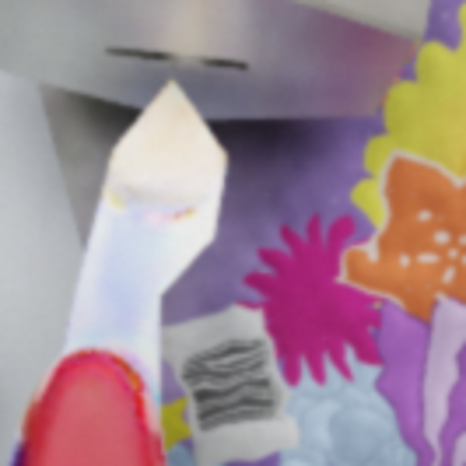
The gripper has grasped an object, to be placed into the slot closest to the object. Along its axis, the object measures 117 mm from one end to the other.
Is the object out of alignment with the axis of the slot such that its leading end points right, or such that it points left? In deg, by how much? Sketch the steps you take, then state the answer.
Leading end at (173, 79)
30 mm back along its center line: (149, 343)
If it were straight, that would be at (129, 341)
The difference has a component of 20.0 px right
At about 8.87 px/mm, that's 20.0 / 8.87 = 2.3 mm
Its back end leans asin(2.3 / 30) = 4° that way, so its leading end points left
Answer: Left, 4°
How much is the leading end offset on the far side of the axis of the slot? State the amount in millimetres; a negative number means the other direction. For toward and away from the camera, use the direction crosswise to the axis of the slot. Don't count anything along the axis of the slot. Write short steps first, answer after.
Leading end at (173, 79), slot at (175, 57)
Gap along the axis ≈ 1.2 mm
Pushed straight in, it lands at (175, 69)
Its miss has a component of 11.5 px to the far side
Scale that way ≈ 2.73 px/mm
Offset = 11.5 / 2.73 = 4.2 mm
Answer: 4.2
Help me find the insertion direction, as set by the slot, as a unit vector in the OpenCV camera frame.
[0.17, -0.99, 0.00]
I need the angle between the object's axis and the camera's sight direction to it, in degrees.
75°
